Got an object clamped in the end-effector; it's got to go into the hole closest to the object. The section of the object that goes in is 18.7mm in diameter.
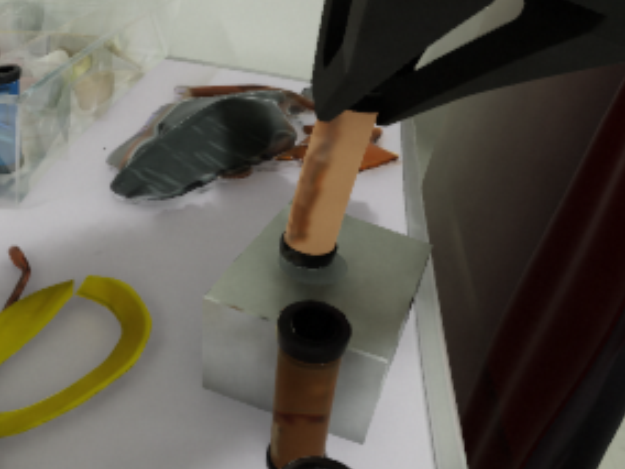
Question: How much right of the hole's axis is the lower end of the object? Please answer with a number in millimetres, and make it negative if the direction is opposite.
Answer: -3

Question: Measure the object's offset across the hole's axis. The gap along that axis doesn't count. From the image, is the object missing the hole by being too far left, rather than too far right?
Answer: Yes
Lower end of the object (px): [306, 253]
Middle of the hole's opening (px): [313, 263]
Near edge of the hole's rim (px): [309, 284]
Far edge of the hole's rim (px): [316, 244]
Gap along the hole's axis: 5 mm
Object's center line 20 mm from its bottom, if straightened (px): [318, 197]
